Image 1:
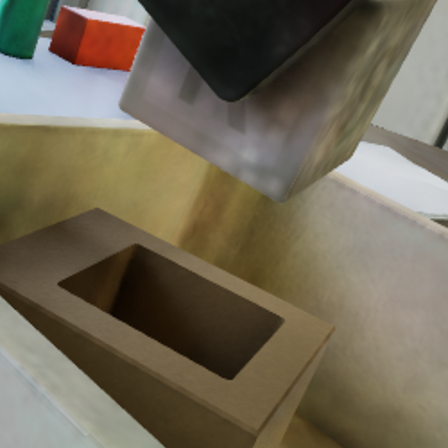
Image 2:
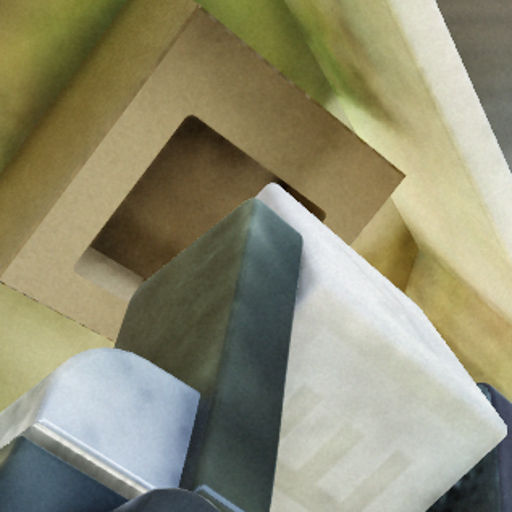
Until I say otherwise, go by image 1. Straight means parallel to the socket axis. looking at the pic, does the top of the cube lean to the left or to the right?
right

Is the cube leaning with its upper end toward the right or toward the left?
Its upper end is leaning toward the right.

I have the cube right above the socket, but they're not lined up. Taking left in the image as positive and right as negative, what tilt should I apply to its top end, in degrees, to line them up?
3°

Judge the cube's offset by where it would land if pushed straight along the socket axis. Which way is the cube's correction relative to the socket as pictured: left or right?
Right

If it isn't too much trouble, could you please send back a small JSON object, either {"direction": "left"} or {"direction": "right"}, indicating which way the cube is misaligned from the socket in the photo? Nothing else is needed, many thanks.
{"direction": "left"}

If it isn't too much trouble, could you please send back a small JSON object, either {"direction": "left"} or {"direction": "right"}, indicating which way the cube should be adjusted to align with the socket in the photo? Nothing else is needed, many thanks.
{"direction": "right"}

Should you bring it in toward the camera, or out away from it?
In toward the camera

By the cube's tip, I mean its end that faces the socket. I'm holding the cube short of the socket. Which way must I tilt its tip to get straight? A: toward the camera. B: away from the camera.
A

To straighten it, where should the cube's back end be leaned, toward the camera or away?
It should be leaned away from the camera.

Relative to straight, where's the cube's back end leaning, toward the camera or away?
It's leaning toward the camera.

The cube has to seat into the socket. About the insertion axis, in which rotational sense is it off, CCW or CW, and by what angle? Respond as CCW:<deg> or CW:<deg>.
CW:4

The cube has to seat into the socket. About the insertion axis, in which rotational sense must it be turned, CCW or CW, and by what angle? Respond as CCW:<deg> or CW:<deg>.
CCW:4

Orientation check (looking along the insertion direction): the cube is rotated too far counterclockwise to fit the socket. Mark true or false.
False
